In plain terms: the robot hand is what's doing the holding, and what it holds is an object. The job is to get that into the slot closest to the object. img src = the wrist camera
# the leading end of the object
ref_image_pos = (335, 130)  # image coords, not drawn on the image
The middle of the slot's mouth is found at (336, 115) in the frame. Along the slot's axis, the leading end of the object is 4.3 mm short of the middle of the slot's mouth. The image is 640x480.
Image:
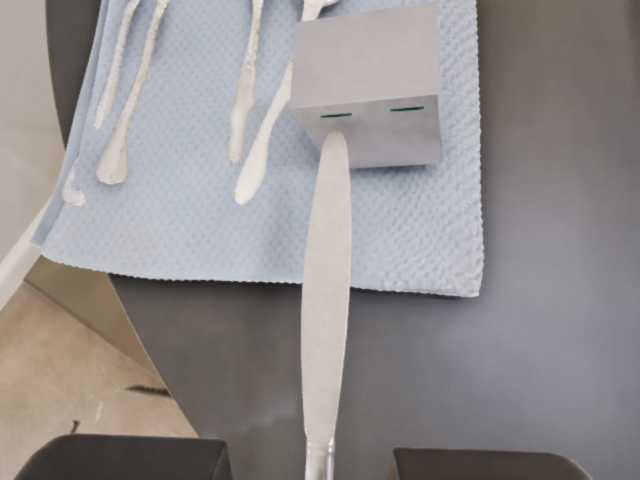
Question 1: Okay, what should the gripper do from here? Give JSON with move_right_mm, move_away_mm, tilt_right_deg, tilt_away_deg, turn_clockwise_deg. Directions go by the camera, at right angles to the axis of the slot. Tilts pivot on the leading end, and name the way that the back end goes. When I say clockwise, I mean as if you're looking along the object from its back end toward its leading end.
{"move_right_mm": 0.0, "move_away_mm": -4.3, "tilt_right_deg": 0, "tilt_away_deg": 1, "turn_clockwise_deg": 0}

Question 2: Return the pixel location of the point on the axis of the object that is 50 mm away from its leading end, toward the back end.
(329, 253)

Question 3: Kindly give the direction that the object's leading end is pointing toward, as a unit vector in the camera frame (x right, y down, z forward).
[0.05, -0.97, 0.25]

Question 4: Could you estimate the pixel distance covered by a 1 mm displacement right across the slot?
2.6

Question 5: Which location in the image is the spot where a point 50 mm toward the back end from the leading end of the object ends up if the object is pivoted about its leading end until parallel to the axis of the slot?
(329, 254)

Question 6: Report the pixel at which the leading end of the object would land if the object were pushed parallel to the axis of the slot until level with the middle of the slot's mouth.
(335, 121)
